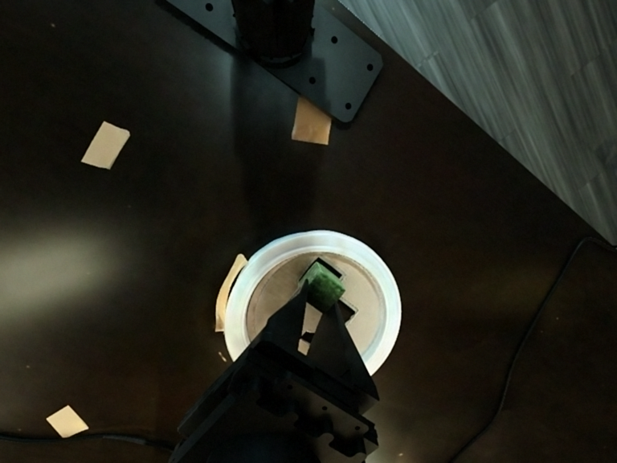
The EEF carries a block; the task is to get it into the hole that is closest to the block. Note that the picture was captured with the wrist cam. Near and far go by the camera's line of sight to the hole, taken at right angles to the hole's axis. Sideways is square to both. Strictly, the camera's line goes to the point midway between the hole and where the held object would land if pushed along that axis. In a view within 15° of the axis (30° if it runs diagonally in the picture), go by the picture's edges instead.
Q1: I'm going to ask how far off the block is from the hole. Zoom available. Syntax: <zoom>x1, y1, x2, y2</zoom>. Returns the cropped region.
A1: <zoom>260, 210, 380, 330</zoom>
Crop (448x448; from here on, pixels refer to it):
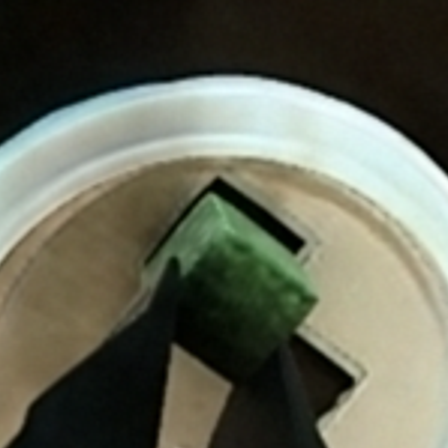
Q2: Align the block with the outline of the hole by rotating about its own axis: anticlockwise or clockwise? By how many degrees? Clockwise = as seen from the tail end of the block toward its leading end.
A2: Anticlockwise, 2 degrees
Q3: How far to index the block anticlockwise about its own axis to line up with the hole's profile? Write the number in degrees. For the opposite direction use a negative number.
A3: +2
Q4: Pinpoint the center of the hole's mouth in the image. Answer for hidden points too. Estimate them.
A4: (232, 252)
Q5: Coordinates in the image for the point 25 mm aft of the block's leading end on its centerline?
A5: (231, 303)
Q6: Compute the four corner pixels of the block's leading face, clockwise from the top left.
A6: (209, 188), (295, 254), (225, 336), (138, 273)
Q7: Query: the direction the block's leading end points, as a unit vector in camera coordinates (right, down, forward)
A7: [-0.09, -0.15, 0.99]
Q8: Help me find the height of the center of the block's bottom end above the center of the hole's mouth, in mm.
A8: 4.1 mm
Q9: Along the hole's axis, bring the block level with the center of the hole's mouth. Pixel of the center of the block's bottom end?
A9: (214, 257)
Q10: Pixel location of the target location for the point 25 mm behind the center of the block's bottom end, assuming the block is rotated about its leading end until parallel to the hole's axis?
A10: (235, 303)
